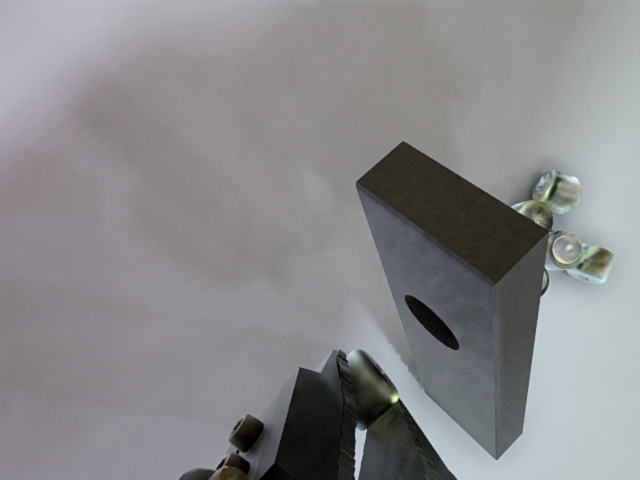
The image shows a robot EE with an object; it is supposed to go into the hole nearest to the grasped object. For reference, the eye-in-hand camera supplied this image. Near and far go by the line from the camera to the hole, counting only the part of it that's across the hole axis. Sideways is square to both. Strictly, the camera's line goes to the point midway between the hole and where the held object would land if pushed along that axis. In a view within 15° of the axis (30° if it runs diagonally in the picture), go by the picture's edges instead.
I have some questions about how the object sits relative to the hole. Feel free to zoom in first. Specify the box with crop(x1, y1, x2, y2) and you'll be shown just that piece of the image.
crop(300, 270, 480, 450)
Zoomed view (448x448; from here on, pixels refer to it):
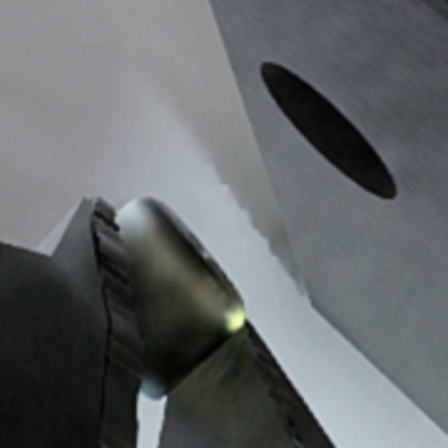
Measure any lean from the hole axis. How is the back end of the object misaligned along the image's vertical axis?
Tilted up
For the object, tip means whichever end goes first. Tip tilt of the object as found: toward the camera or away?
As found, the tip is tilted 10.9° toward the camera.
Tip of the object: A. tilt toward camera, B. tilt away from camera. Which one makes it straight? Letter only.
B
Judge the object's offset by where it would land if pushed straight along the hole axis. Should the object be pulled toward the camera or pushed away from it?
pushed
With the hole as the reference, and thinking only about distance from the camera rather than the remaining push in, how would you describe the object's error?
Closer to the camera than the target
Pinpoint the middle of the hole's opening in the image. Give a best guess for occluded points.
[326, 130]
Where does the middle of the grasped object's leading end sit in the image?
[202, 249]
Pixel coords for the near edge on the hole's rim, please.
[343, 114]
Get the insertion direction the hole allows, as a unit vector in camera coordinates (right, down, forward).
[0.74, -0.65, 0.20]
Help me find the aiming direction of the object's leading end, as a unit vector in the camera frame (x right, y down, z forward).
[0.76, -0.65, 0.00]
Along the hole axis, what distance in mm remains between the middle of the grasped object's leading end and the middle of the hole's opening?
16.5 mm
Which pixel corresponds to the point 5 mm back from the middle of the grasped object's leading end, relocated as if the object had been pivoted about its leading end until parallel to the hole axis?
[162, 288]
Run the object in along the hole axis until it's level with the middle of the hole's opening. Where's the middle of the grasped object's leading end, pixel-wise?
[331, 124]
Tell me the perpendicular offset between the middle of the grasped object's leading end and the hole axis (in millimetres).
3.1
